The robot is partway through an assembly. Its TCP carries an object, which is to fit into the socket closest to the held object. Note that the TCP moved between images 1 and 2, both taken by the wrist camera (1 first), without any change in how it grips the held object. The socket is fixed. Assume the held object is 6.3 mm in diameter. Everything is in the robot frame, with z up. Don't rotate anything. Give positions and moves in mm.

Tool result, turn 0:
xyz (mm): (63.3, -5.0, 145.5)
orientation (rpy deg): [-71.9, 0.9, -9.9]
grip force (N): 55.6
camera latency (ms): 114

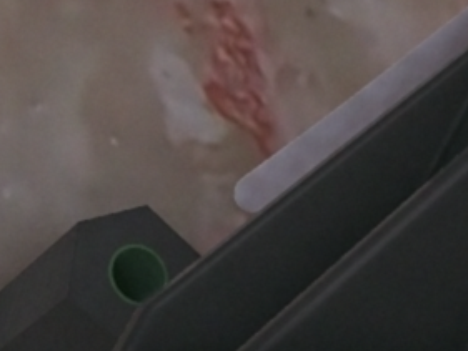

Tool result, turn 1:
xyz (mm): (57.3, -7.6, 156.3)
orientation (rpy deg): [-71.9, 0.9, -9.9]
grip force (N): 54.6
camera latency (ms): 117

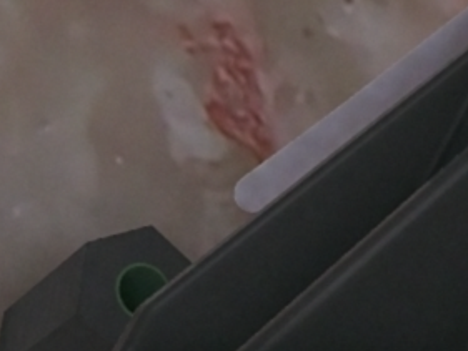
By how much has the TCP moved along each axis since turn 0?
(-6.0, -2.6, 10.8)
